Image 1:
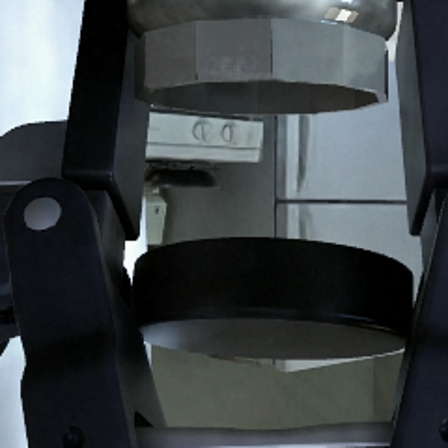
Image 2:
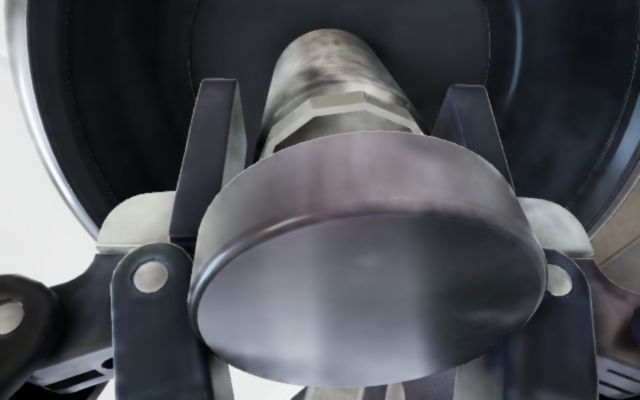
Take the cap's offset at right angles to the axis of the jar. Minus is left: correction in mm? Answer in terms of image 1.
-1.7 mm
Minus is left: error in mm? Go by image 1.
1.7 mm
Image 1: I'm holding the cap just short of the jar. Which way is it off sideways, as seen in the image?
Right.
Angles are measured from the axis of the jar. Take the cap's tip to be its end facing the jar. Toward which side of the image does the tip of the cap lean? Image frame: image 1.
Right
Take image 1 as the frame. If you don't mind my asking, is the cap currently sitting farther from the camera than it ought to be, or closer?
farther
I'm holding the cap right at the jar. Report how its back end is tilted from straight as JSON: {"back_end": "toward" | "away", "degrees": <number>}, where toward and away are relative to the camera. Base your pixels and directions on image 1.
{"back_end": "toward", "degrees": 18}
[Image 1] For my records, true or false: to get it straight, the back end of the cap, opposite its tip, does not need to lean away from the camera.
False
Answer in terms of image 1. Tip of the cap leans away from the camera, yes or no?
Yes
